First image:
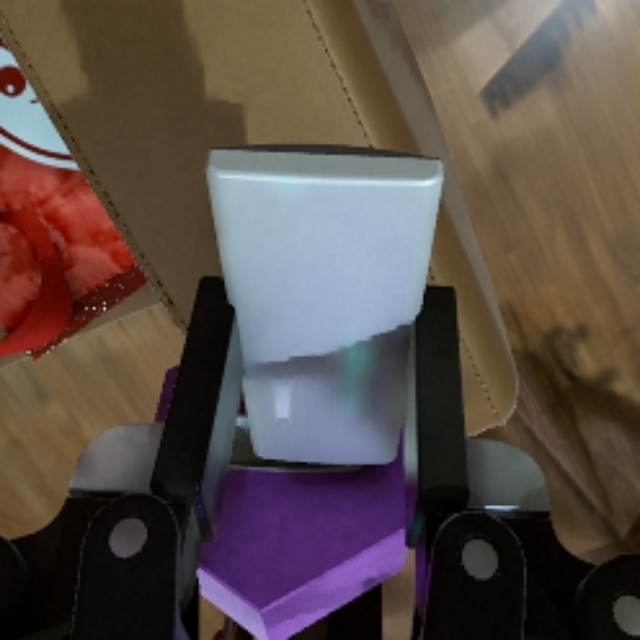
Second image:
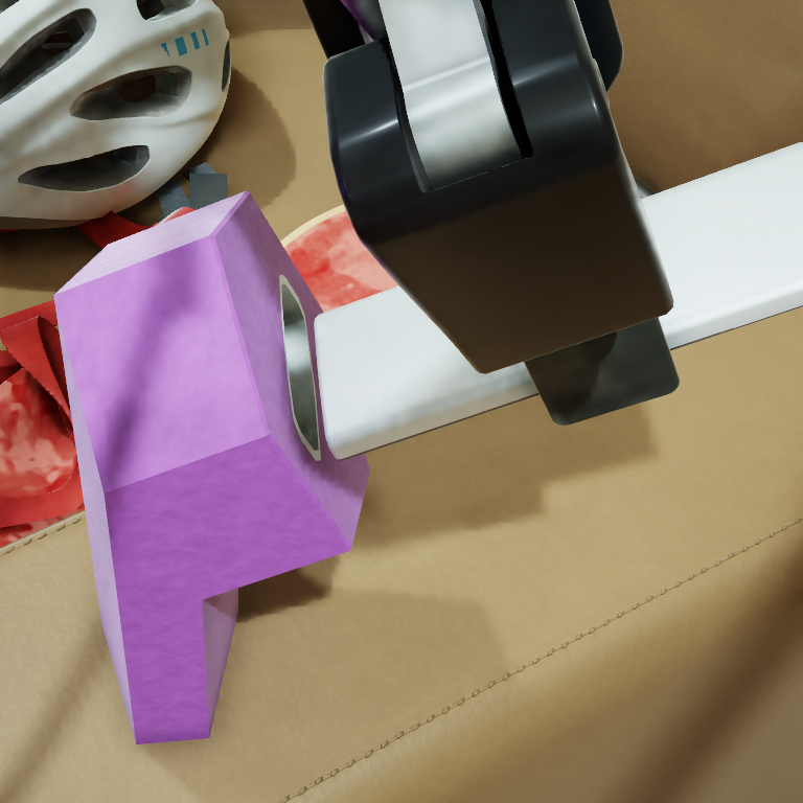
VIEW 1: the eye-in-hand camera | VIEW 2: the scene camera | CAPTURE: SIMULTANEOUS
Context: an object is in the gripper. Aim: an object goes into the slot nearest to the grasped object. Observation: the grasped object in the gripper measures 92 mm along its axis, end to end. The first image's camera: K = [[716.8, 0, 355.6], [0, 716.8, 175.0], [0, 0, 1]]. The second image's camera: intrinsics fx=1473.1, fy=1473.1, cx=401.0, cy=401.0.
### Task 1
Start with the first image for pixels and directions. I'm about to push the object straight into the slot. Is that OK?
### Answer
Not yet. Shift the object 10.3 mm left and 5.4 mm away from the camera. Then guide it straight in.
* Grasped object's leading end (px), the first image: [325, 448]
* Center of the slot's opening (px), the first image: [279, 441]
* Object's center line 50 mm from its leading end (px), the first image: [324, 328]
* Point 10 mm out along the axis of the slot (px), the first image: [277, 422]
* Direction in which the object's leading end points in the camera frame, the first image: [-0.03, 0.70, 0.71]
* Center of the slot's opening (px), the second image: [299, 364]
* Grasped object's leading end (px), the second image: [324, 387]
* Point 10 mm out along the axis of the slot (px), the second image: [349, 346]
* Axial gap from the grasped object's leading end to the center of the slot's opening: 5.5 mm
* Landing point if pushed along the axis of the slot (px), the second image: [296, 397]
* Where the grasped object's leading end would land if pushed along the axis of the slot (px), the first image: [325, 458]
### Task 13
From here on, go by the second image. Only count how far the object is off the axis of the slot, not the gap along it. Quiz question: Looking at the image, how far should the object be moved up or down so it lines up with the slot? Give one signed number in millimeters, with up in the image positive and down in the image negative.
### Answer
+5.3 mm
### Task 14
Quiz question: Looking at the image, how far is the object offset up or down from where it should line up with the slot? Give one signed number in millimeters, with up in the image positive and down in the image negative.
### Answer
-5.3 mm
